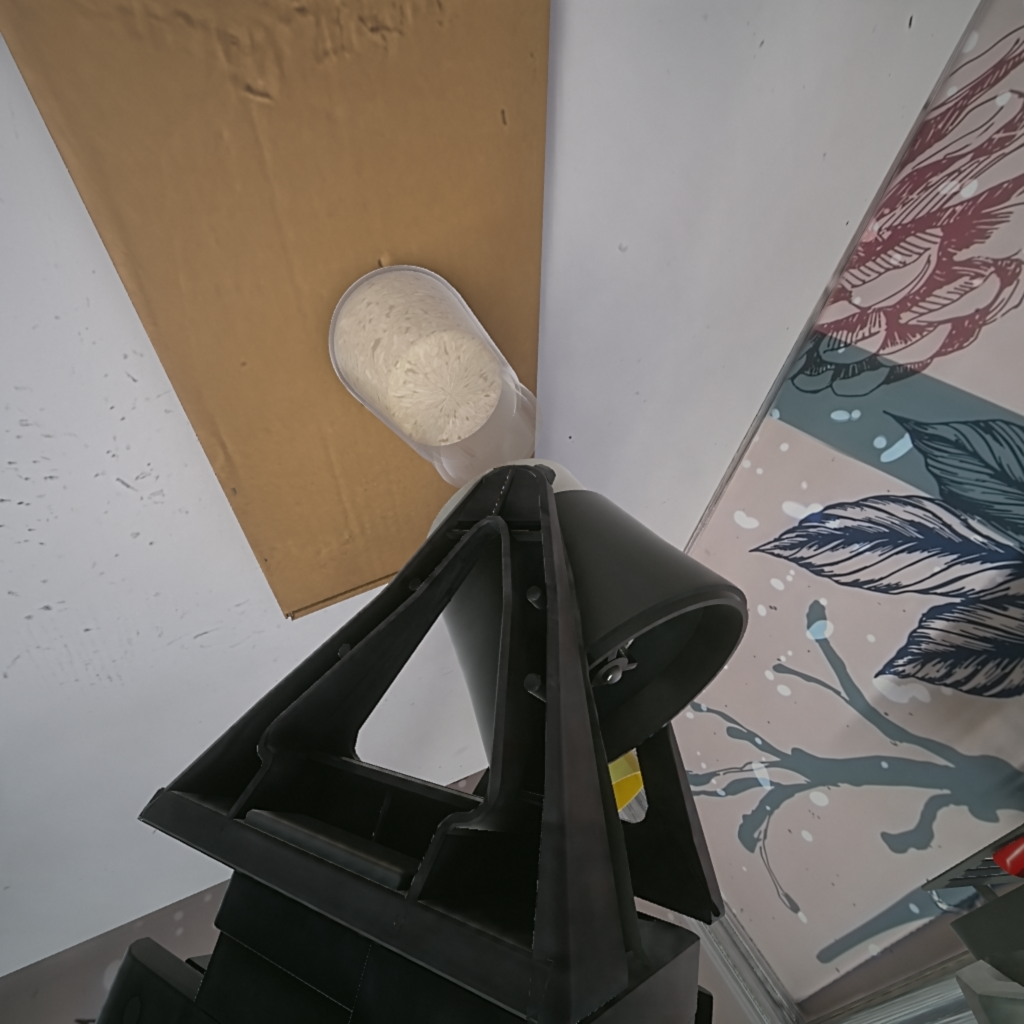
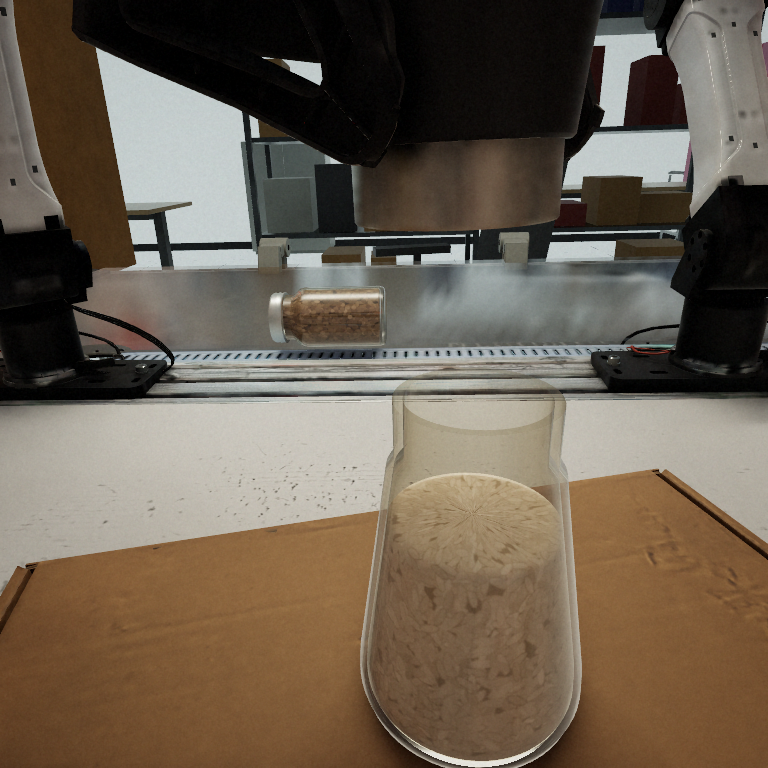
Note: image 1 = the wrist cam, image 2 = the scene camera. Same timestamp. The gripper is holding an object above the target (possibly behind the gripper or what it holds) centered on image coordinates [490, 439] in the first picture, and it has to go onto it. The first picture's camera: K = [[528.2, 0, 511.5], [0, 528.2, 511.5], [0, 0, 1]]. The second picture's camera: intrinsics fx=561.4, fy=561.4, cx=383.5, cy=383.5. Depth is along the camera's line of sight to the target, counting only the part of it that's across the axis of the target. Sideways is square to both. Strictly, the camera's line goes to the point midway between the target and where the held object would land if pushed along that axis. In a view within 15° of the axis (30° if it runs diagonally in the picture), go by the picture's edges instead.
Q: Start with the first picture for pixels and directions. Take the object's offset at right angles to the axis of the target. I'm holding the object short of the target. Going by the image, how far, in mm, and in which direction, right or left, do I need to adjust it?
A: 14 mm, right
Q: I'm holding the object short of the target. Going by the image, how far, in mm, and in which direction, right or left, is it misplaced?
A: 14 mm, left
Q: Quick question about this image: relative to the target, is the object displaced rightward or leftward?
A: It's displaced leftward.
